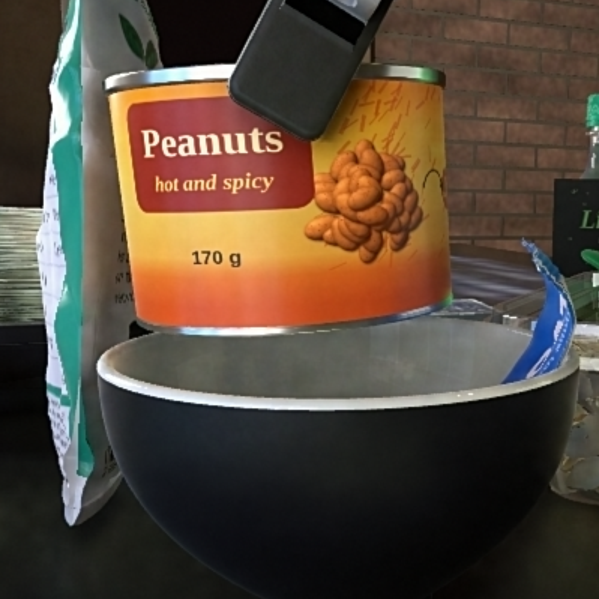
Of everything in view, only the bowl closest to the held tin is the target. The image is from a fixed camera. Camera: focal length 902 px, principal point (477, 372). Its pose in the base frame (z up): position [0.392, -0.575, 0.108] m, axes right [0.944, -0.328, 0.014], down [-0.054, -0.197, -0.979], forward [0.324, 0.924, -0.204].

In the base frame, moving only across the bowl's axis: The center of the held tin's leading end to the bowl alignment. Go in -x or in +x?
+x

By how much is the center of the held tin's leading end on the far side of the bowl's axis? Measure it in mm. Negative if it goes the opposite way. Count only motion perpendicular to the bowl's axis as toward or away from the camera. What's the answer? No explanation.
25

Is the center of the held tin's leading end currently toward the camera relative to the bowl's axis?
No

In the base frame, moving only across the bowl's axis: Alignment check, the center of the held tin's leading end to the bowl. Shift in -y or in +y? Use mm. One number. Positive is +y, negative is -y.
-27

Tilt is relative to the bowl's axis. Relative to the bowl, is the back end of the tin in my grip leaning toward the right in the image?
No

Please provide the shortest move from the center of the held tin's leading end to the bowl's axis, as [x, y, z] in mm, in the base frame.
[7.8, -27.0, 0.0]

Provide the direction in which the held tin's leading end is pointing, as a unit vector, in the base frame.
[0.06, 0.01, -1.00]

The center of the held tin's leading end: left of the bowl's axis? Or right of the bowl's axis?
Left

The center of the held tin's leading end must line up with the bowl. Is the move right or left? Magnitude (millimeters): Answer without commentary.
Right, 12 mm

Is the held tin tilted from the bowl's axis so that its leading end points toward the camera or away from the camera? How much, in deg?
Away, 1°
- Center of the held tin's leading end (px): (299, 307)
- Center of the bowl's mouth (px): (347, 347)
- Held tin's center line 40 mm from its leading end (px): (286, 157)
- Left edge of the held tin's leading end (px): (139, 317)
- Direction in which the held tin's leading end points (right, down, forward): [0.04, 0.97, 0.23]
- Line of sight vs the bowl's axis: 80°
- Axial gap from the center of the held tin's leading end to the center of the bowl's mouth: 7 mm
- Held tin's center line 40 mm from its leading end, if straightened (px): (295, 157)
